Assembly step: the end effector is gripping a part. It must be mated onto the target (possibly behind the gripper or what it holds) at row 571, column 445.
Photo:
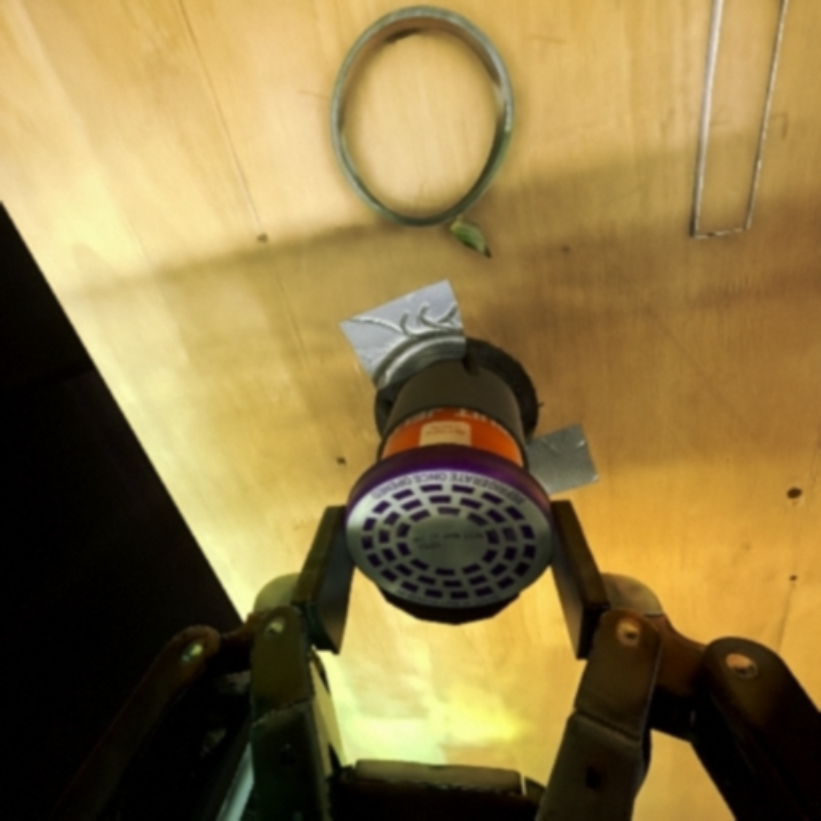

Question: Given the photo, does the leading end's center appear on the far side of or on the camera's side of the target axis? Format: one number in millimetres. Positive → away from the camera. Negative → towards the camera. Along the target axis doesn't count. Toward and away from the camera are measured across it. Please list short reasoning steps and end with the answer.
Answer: Leading end at (447, 524), target at (445, 571)
Gap along the axis ≈ 9.4 mm
Pushed straight on, it lands at (448, 505)
Its miss has a component of 66.4 px towards the camera
Scale that way ≈ 2.12 px/mm
Offset = 66.4 / 2.12 = 31.3 mm
Answer: -31.3
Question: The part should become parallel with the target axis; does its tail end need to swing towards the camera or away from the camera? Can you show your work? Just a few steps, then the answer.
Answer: If it were straight, the part would be seen about 41° from end-on
It's seen about 49° from end-on
Its tail end leans 49 - 41 = 8° away from the camera, so its leading end points towards the camera
Answer: Towards
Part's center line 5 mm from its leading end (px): (447, 536)
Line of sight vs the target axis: 47°
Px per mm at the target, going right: 2.7
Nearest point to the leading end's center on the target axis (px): (445, 592)
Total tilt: 8°
